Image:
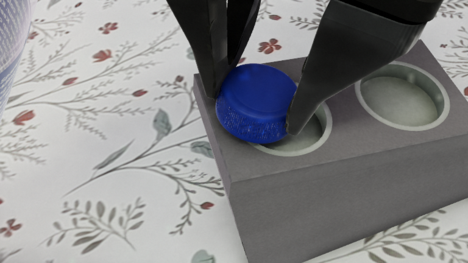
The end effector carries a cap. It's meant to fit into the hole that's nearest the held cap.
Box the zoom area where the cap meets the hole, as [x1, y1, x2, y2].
[170, 20, 390, 240]
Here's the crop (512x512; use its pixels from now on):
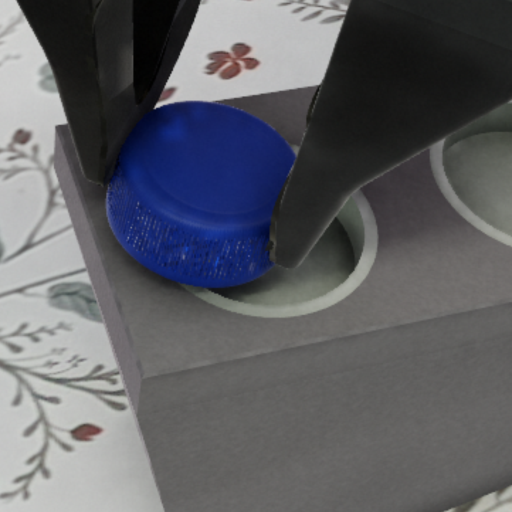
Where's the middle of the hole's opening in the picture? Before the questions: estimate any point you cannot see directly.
[261, 221]
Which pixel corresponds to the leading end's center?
[197, 215]
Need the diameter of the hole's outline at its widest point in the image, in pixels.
210 px
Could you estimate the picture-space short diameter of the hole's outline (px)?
156 px
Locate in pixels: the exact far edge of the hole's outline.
[273, 148]
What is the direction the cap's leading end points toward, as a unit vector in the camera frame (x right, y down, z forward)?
[-0.18, 0.64, 0.74]
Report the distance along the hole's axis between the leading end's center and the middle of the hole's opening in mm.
3 mm
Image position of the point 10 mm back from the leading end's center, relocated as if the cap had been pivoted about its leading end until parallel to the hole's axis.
[204, 173]
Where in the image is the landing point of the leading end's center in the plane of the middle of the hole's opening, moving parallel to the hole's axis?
[195, 226]
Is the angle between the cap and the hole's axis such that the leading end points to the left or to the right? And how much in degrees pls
Left, 6 degrees
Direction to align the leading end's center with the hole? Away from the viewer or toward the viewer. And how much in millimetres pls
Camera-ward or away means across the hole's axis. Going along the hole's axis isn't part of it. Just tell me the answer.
Away, 4 mm
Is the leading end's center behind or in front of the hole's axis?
In front
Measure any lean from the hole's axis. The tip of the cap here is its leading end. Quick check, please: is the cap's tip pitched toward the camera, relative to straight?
Yes
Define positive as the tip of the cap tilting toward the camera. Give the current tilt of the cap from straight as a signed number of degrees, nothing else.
3
